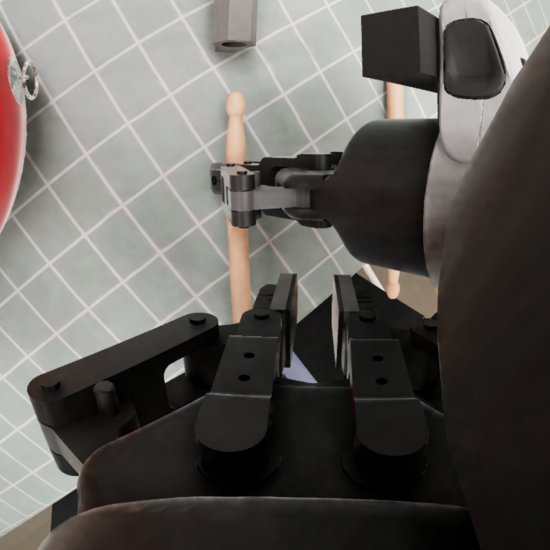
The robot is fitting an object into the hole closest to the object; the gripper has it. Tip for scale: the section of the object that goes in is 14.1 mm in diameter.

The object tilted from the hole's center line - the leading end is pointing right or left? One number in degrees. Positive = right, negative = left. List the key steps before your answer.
Leading end at (235, 91)
50 mm back along its center line: (235, 161)
If it were straight, that would be at (234, 161)
The difference has a component of 1.1 px right
At about 1.41 px/mm, that's 1.1 / 1.41 = 0.8 mm
Its rear end leans asin(0.8 / 50) = 1° that way, so its leading end points left
So: -1
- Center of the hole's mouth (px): (234, 44)
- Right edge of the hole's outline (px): (246, 44)
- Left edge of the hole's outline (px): (221, 44)
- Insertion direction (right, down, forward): [0.02, -0.99, -0.16]
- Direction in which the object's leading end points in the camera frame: [0.01, -0.99, -0.17]
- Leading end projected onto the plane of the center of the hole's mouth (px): (237, 44)
